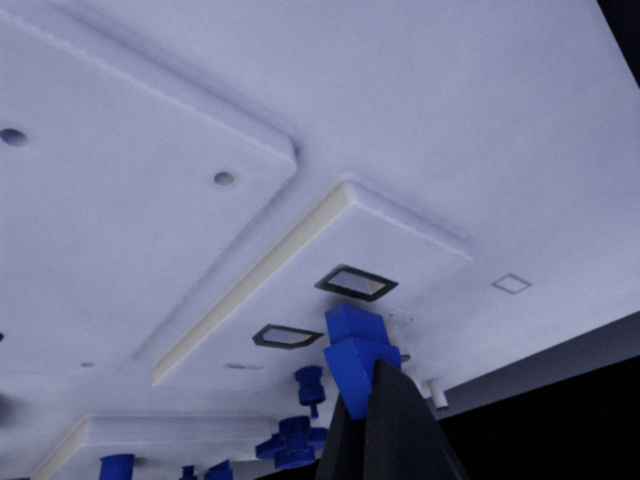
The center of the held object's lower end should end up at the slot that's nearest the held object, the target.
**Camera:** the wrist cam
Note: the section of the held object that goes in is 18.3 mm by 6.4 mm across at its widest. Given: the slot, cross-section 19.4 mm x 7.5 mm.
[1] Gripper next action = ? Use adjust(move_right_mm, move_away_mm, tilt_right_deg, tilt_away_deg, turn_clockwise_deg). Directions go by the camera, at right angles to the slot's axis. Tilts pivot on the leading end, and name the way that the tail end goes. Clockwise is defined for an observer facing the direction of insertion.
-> adjust(3.1, -1.6, 1, -3, -7)

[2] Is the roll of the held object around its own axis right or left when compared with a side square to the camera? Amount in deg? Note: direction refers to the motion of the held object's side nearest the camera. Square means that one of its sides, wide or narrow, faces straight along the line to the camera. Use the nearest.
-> Left, 34 degrees
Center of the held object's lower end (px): (354, 314)
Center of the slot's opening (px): (358, 285)
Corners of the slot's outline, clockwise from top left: (324, 284), (342, 270), (389, 285), (371, 297)
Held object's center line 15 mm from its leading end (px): (367, 368)
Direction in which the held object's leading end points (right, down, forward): [-0.17, -0.81, 0.56]
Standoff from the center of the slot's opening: 7.7 mm
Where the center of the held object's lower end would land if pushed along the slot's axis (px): (348, 290)
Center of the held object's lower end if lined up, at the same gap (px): (364, 309)
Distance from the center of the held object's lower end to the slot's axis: 3.5 mm
